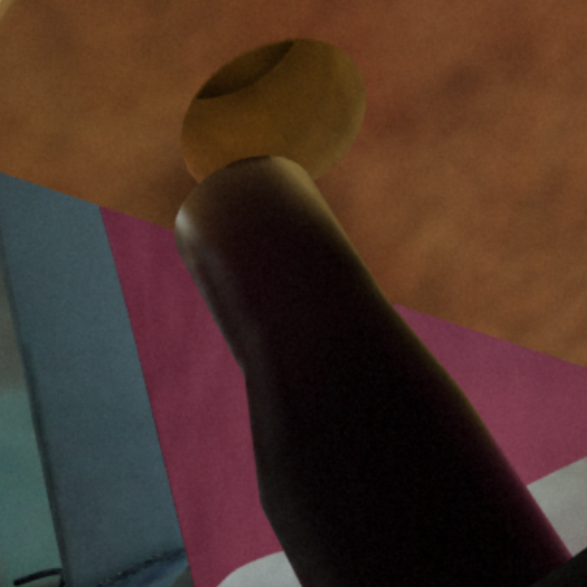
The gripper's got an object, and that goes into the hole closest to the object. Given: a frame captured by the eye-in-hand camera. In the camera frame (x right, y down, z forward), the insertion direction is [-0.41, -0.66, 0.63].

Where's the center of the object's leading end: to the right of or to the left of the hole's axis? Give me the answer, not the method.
Left
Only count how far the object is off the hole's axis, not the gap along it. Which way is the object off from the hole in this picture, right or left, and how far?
Left, 9 mm
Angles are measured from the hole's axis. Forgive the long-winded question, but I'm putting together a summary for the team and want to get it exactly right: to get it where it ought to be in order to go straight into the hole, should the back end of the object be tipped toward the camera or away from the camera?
Toward
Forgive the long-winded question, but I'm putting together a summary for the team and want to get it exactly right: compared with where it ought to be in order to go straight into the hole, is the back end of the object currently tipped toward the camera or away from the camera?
Away
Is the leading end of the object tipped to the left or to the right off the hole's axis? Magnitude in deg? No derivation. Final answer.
0 deg
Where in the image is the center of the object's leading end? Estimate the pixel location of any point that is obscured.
(243, 212)
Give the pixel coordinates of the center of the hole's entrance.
(275, 122)
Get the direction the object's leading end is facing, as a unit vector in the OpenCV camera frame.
[-0.42, -0.68, 0.60]
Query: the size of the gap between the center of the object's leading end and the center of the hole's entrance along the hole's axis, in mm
11 mm
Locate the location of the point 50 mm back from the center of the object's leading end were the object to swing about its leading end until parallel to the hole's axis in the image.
(407, 524)
